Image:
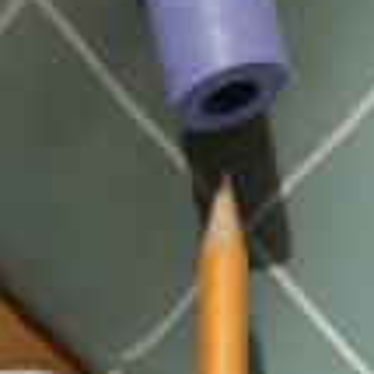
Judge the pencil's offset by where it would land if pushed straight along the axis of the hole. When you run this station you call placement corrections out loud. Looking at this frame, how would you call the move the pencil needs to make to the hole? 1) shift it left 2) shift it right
2
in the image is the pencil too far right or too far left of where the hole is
too far left
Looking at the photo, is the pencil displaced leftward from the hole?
Yes
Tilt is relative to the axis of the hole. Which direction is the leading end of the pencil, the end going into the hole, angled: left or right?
right
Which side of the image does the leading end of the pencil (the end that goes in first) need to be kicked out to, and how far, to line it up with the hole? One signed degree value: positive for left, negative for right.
13°
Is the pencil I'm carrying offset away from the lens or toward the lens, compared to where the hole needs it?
It's offset away from the lens.
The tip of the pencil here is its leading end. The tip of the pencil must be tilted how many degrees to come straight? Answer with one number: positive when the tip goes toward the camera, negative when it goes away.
+11°
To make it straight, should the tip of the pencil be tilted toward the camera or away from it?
The tip should be tilted 11° toward the camera.
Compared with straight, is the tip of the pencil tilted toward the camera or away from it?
The tip is tilted 11° away from the camera.
